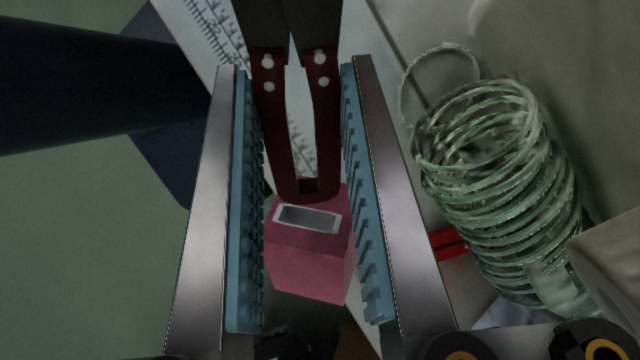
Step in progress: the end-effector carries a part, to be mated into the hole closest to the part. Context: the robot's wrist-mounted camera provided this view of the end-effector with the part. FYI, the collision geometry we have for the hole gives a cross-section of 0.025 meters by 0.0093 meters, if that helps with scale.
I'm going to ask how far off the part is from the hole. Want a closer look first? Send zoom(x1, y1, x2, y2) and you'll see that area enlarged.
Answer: zoom(120, 0, 460, 340)
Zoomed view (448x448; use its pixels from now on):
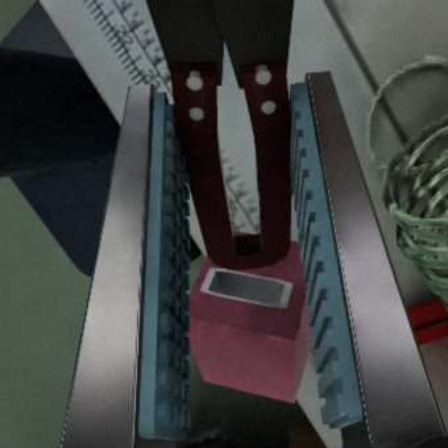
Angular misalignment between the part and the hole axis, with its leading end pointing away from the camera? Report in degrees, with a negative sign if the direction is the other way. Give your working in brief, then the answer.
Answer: If it were straight, the part would be seen about 38° from end-on
It's seen about 32° from end-on
Its back end leans 38 - 32 = 6° towards the camera, so its leading end points away from the camera
Final answer: 6
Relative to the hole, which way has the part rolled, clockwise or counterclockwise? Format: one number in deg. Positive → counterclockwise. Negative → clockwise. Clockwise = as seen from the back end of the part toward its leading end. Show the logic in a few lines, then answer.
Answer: Across its leading end, its midline runs from (226, 261) to (274, 256)
Matched to the hole, that would run from (227, 254) to (273, 264)
So it's rolled about 20° counterclockwise
Final answer: 20
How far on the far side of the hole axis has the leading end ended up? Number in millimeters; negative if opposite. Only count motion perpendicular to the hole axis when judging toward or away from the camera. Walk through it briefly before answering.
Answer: Leading end at (250, 259), hole at (246, 287)
Gap along the axis ≈ 15.8 mm
Pushed straight in, it lands at (253, 287)
Its miss has a component of 1.6 px towards the camera
Scale that way ≈ 2.45 px/mm
Offset = 1.6 / 2.45 = 0.7 mm
Final answer: -0.7
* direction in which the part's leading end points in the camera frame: [0.03, 0.57, 0.82]
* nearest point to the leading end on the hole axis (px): (242, 258)
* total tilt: 6°
